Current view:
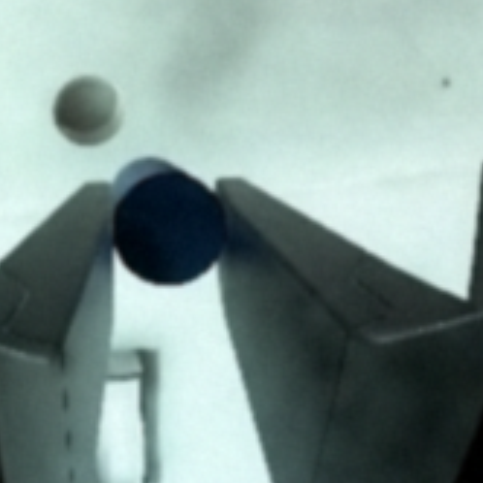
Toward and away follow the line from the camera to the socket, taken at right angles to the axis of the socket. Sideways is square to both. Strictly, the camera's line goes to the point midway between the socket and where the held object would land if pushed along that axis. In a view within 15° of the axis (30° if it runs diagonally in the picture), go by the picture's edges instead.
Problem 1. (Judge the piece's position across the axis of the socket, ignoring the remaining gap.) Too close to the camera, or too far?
Too far.

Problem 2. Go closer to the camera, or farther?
Closer.

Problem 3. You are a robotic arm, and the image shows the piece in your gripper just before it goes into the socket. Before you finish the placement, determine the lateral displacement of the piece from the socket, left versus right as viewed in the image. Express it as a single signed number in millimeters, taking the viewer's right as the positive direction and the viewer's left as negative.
+2 mm

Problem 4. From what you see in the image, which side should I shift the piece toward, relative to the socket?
The left

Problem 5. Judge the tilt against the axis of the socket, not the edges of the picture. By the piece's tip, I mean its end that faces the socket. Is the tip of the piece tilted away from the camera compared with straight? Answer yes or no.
yes

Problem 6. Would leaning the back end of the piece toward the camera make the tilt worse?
Yes

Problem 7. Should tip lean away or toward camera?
toward
